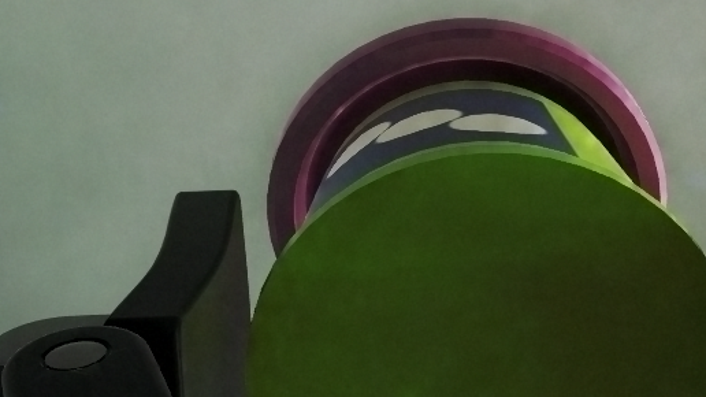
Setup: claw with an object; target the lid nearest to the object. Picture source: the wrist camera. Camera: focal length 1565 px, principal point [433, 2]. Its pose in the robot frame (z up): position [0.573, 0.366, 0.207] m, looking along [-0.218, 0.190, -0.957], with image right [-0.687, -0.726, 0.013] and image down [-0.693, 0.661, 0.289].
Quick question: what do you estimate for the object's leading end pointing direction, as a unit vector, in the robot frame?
[-0.08, 0.04, -1.00]
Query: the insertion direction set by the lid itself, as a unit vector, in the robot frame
[0.00, 0.00, -1.00]
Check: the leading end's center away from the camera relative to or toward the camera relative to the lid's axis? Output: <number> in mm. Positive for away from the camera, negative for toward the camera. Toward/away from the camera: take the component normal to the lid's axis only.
-0.8
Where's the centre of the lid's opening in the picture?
[466, 210]
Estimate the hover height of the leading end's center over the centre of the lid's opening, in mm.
2.8
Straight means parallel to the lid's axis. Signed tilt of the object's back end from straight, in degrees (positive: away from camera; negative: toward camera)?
-5°
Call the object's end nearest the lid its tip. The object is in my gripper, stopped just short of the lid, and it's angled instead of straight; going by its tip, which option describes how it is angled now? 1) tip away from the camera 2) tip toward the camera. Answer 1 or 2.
1
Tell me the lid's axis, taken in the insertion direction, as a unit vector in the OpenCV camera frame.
[-0.01, -0.29, 0.96]
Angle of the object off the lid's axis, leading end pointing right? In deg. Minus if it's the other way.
1
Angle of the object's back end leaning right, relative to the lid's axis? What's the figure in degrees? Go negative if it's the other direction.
-1
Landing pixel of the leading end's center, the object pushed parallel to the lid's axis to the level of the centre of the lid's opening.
[468, 205]
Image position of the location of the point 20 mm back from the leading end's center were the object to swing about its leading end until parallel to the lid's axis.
[475, 288]
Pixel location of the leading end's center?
[469, 214]
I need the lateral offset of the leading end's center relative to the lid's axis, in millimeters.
0.8
